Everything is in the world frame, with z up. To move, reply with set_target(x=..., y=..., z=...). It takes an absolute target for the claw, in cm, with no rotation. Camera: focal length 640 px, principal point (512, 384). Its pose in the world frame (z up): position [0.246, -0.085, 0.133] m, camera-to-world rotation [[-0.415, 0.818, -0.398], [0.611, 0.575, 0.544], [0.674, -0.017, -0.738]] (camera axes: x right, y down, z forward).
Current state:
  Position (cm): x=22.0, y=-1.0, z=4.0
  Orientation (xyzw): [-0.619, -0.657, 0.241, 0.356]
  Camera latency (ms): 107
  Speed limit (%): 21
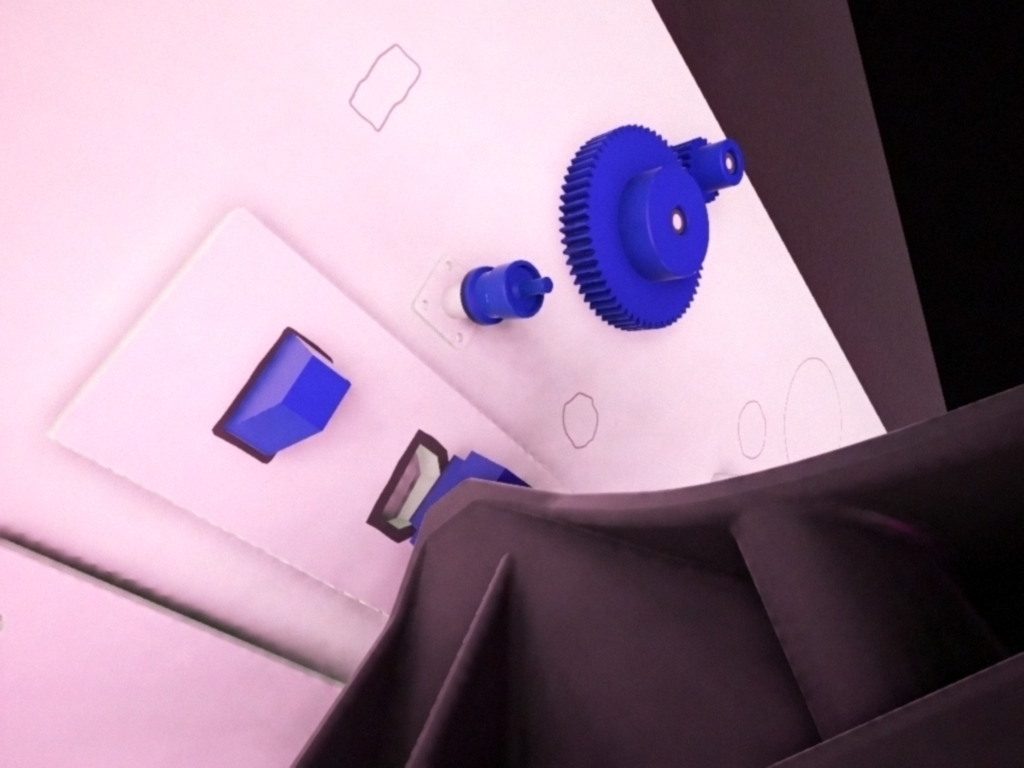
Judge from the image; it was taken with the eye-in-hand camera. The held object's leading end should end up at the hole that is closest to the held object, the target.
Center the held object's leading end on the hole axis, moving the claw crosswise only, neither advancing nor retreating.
set_target(x=22.0, y=-1.2, z=4.0)
